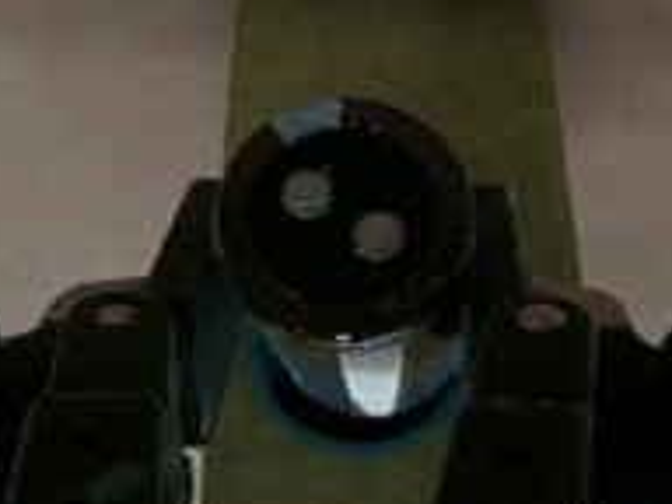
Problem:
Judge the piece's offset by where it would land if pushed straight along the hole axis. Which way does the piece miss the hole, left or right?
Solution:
right
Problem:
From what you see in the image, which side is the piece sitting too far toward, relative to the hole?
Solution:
The right
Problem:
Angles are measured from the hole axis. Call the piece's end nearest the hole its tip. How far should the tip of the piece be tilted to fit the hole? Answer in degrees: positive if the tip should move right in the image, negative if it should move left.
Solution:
-2°
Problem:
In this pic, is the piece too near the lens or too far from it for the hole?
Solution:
Too far
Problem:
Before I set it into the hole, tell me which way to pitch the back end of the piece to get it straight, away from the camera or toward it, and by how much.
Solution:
Away from the camera by 10°
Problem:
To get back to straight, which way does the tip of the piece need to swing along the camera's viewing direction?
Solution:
Toward the camera
